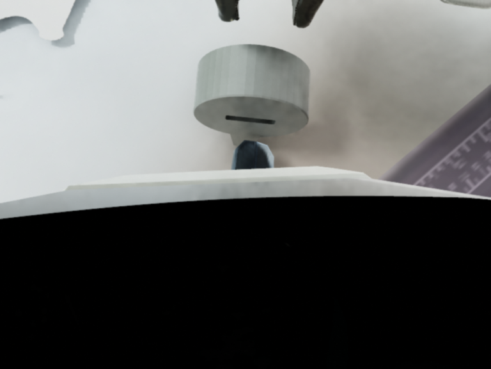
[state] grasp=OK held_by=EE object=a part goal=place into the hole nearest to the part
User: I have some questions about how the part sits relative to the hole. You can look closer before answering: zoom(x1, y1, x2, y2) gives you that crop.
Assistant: zoom(200, 100, 300, 200)
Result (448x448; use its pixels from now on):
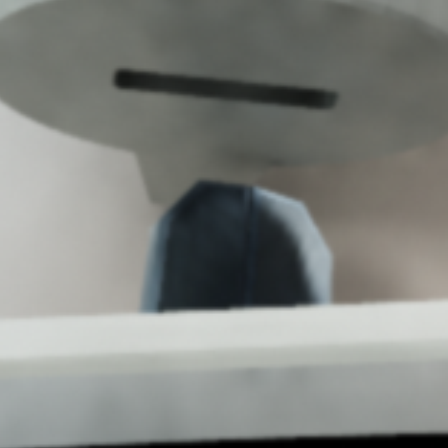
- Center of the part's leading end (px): [245, 190]
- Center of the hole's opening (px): [225, 89]
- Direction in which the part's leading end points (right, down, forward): [0.07, -0.95, 0.29]
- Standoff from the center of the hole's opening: 3.5 mm
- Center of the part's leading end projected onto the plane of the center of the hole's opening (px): [247, 160]
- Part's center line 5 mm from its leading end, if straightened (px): [242, 234]
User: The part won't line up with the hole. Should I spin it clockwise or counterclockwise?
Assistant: Spin it 15° counterclockwise.
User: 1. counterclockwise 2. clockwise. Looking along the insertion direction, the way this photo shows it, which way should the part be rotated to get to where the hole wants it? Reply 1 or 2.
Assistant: 1
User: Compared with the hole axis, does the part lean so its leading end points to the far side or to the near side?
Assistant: Far side
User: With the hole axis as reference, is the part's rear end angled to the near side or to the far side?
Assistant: Near side
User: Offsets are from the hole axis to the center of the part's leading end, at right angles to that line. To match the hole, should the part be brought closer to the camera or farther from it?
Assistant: Closer
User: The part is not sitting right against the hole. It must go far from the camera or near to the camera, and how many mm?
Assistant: Near to the camera, by 21.9 mm.
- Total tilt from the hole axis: 8°
